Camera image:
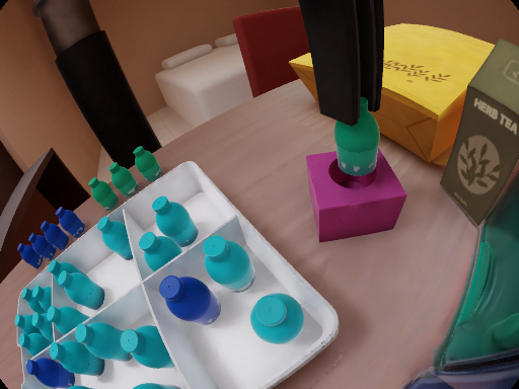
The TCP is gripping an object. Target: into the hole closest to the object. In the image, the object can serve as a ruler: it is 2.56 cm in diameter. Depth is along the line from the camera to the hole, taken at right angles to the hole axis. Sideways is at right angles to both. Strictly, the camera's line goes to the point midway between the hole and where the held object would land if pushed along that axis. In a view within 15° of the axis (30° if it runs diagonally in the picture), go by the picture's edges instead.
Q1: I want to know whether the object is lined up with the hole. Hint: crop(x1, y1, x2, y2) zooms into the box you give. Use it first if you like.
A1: crop(300, 110, 410, 220)
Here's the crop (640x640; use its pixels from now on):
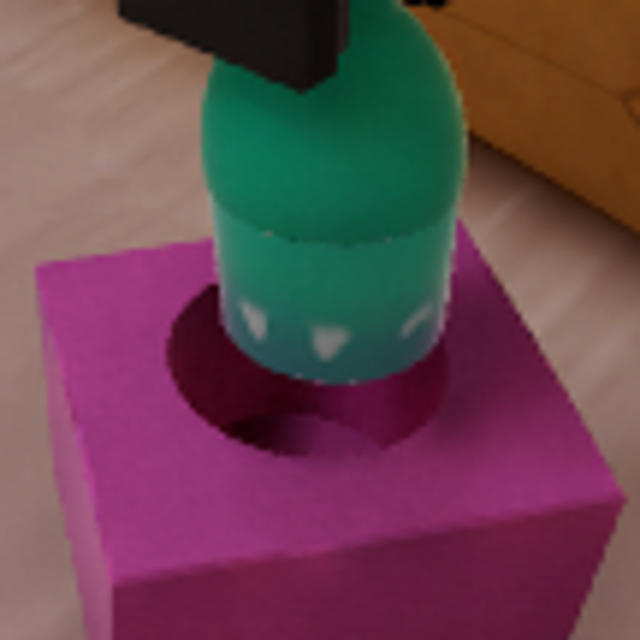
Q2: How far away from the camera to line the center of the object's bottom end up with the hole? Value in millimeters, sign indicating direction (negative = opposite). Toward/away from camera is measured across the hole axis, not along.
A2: 2
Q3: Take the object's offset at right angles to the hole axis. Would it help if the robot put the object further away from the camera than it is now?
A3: Yes
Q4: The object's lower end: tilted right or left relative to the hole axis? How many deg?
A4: right, 4 degrees
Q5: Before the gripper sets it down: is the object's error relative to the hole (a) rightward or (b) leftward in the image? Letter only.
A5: a
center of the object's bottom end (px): (333, 314)
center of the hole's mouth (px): (308, 353)
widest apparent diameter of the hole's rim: 282 px
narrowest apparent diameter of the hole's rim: 193 px
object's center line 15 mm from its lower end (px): (333, 190)
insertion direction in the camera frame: [0.22, 0.67, 0.71]
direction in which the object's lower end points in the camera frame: [0.26, 0.71, 0.66]
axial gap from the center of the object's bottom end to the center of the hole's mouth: 8 mm
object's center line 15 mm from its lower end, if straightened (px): (343, 194)
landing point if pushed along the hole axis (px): (327, 370)
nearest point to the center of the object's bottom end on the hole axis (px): (313, 298)
